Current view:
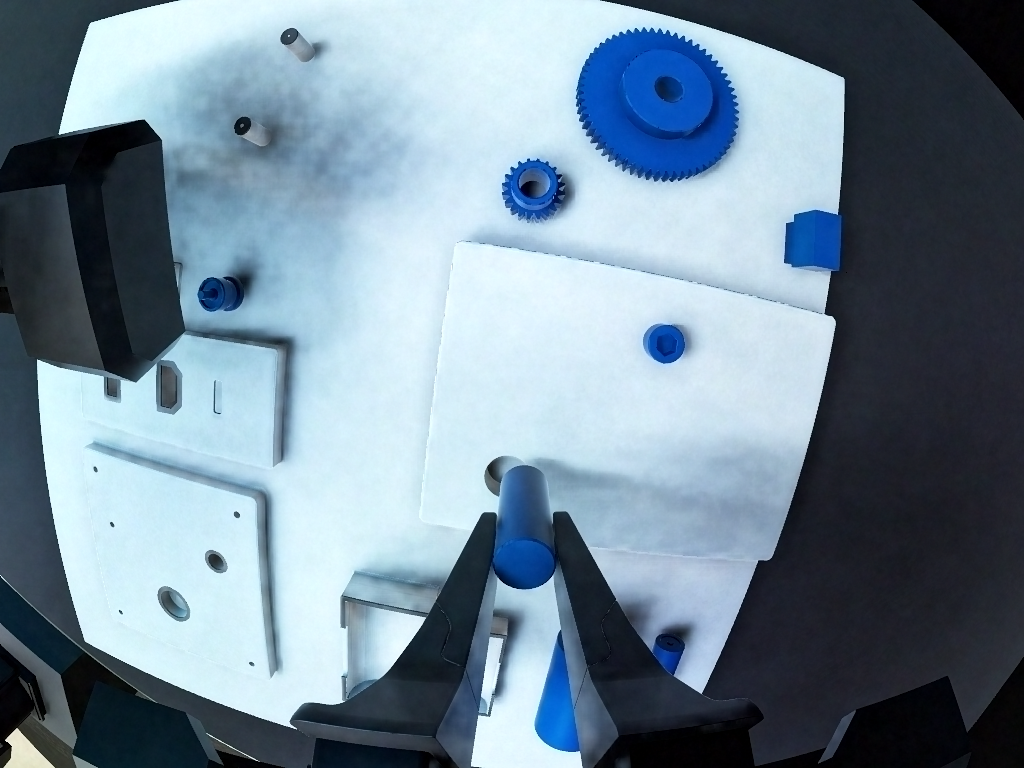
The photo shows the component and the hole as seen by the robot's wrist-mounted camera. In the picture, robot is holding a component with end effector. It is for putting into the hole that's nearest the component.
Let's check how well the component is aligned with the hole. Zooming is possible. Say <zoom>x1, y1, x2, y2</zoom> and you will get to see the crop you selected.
<zoom>420, 430, 620, 630</zoom>
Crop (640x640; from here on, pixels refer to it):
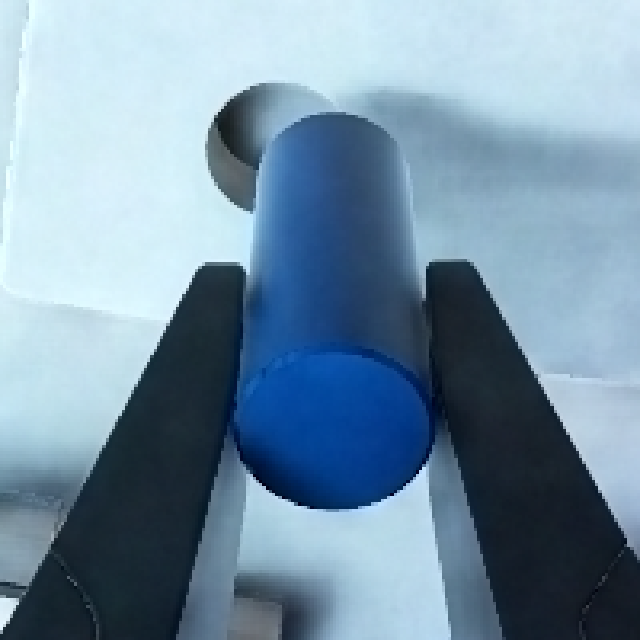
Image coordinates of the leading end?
(333, 180)
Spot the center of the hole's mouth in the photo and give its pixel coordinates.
(279, 151)
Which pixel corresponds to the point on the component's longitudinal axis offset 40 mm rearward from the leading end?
(336, 373)
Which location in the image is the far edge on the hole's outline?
(279, 219)
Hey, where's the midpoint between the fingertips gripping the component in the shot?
(321, 294)
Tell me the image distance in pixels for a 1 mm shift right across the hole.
8.7
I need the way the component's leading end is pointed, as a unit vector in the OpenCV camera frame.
[0.02, -0.22, 0.98]
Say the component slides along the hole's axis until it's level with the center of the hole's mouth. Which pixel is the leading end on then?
(332, 135)
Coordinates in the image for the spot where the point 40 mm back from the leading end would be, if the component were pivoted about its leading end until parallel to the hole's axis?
(338, 358)
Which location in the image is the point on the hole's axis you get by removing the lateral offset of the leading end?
(277, 198)
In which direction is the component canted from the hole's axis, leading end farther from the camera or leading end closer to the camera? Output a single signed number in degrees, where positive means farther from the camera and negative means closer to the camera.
-2.1
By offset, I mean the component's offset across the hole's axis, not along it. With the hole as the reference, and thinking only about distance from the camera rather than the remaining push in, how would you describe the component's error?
Closer to the camera than the target
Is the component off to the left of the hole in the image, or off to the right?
It's off to the right.
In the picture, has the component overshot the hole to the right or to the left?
It has overshot to the right.
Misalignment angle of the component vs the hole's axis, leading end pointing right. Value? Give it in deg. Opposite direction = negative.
0.2
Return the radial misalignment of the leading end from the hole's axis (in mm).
6 mm
